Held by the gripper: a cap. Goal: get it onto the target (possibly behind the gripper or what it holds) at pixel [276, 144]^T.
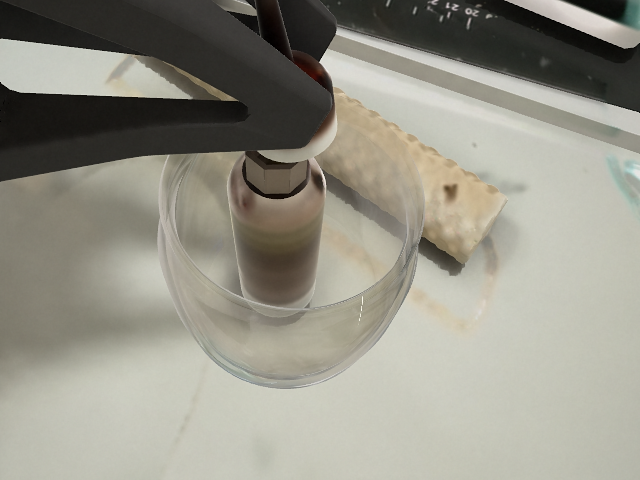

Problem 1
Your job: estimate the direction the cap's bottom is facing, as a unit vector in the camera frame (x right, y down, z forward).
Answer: [0.11, 0.54, 0.84]
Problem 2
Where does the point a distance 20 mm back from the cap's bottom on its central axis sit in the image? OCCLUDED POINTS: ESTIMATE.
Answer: [279, 65]
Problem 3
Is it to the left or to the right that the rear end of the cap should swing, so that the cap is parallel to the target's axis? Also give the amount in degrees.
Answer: 10 deg right
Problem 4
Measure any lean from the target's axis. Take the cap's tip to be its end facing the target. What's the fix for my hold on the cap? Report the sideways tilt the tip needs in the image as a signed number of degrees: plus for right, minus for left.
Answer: -10°
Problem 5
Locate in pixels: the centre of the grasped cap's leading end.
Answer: [294, 131]
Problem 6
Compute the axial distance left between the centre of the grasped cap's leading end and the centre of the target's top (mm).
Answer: 5
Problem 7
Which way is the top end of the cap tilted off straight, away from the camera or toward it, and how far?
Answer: Away from the camera, 4 degrees
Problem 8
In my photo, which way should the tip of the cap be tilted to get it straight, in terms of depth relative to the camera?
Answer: Away from the camera
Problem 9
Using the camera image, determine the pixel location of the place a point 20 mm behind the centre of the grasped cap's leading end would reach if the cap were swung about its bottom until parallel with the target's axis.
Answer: [297, 69]
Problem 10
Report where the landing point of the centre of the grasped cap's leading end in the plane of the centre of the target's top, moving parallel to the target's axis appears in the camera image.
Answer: [293, 145]
